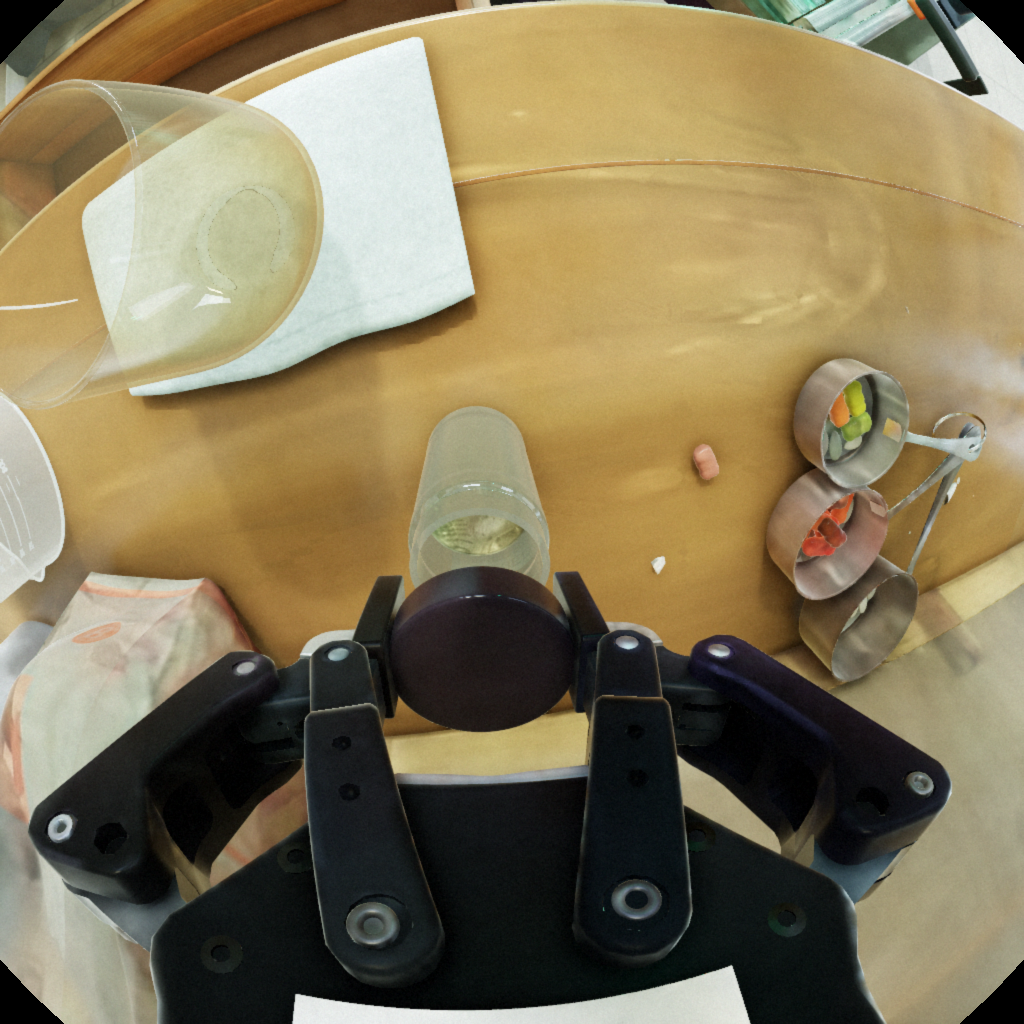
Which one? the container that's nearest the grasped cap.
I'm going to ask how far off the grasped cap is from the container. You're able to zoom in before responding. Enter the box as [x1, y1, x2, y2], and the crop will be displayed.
[300, 480, 570, 750]
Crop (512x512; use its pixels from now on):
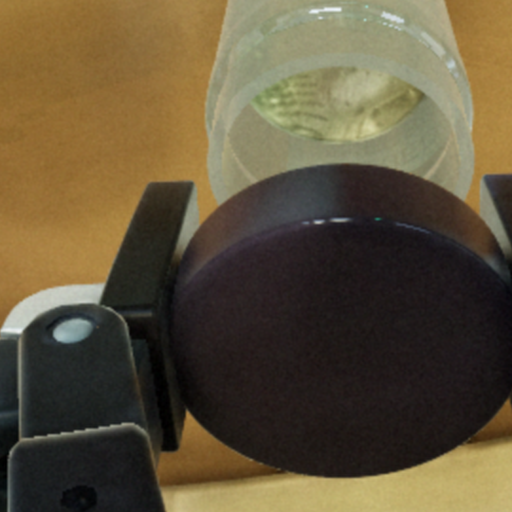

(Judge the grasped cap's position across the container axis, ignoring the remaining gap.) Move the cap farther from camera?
No

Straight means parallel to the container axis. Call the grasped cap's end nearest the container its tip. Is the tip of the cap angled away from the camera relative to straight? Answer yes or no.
yes

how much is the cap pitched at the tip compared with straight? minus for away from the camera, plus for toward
-5°

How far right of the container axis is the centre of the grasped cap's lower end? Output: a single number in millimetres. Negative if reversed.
-0.4
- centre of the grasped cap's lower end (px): [343, 305]
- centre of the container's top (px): [341, 170]
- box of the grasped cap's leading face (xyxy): [176, 161, 508, 418]
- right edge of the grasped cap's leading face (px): [509, 296]
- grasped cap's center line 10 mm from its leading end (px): [345, 356]
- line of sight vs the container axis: 36 degrees
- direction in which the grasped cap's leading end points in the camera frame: [-0.08, -0.41, 0.91]
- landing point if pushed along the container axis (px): [339, 213]
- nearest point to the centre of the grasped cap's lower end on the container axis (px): [345, 260]
